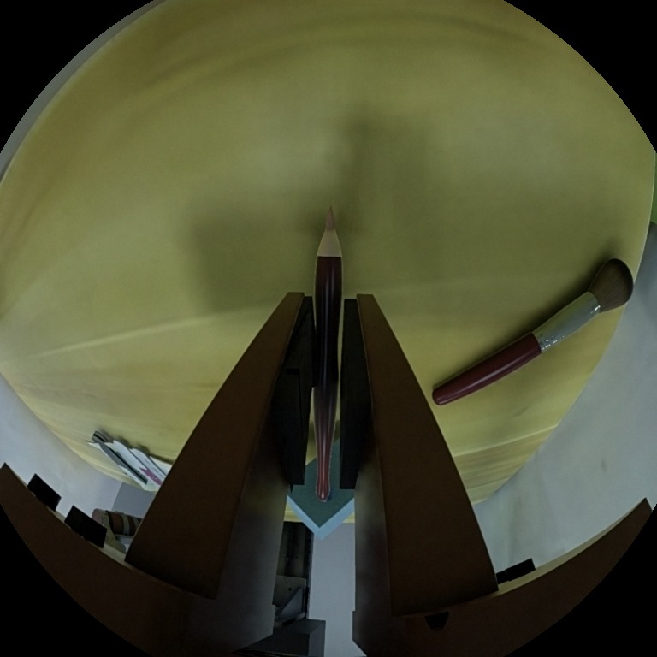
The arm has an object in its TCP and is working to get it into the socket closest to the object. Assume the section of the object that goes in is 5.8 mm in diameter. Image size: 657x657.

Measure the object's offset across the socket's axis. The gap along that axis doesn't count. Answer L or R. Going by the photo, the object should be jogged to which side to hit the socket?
R
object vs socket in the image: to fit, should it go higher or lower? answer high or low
high
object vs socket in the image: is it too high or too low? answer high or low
low
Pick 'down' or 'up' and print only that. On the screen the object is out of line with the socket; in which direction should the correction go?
up
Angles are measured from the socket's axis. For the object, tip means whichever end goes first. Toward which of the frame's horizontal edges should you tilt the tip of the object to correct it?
Toward the top edge
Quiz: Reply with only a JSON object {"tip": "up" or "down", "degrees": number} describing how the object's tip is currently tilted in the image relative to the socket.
{"tip": "down", "degrees": 19}
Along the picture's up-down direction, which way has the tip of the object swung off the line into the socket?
Downward
